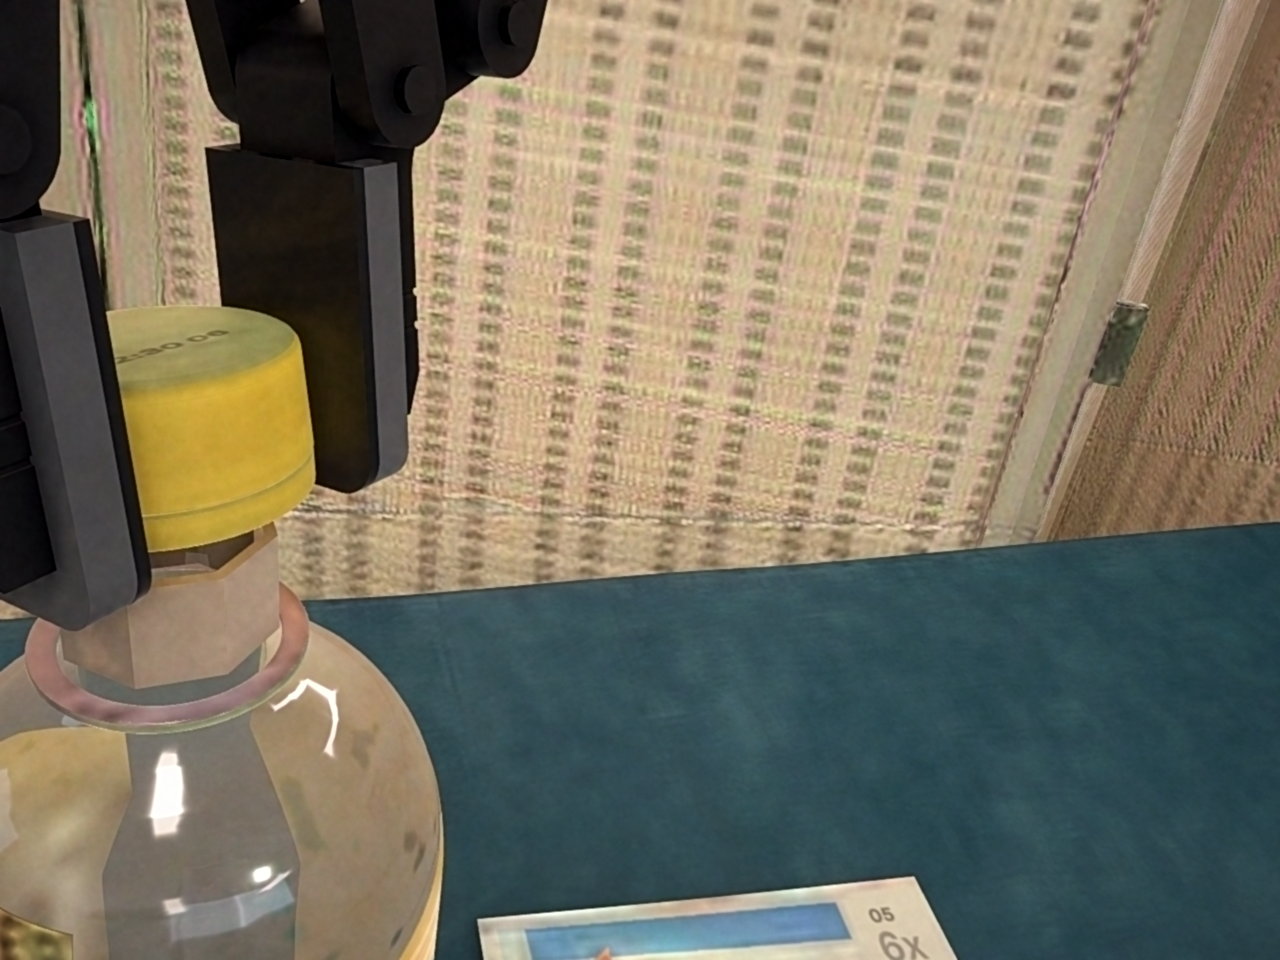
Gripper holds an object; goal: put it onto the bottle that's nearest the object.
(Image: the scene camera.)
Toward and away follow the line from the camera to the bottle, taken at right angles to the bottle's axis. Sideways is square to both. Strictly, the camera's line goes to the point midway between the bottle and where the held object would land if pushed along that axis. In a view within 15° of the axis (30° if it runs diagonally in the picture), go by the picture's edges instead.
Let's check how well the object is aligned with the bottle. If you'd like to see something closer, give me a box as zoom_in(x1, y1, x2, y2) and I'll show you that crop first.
zoom_in(0, 230, 450, 680)
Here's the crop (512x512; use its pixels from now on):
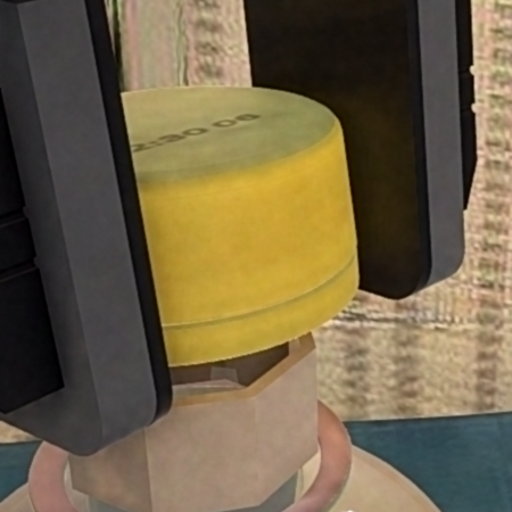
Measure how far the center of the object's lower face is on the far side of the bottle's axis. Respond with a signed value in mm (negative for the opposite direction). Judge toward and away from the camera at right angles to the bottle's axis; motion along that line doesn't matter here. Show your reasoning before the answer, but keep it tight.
Lower end at (198, 297), bottle at (186, 334)
Gap along the axis ≈ 5.2 mm
Pushed straight on, it lands at (201, 341)
Its miss has a component of 8.1 px to the near side
Scale that way ≈ 5.67 px/mm
Offset = 8.1 / 5.67 = 1.4 mm
So: -1.4
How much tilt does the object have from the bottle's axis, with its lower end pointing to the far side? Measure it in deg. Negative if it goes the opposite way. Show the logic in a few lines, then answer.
Lower end at (198, 297)
10 mm back along its center line: (182, 199)
If it were straight, that would be at (191, 206)
The difference has a component of 8.5 px to the far side
At about 5.17 px/mm, that's 8.5 / 5.17 = 1.6 mm
Its top leans asin(1.6 / 10) = 9° that way, so its lower end points to the near side
So: -9
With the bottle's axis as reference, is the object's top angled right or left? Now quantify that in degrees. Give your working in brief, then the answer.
Lower end at (198, 297)
10 mm back along its center line: (182, 199)
If it were straight, that would be at (191, 206)
The difference has a component of 8.6 px left
At about 11.57 px/mm, that's 8.6 / 11.57 = 0.7 mm
Its top leans asin(0.7 / 10) = 4° that way, so its lower end points right
So: 4° left
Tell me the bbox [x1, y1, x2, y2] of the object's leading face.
[24, 238, 359, 369]
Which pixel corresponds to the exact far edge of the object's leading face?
(195, 241)
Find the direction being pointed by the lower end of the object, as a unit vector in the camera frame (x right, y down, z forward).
[-0.02, 0.91, 0.40]
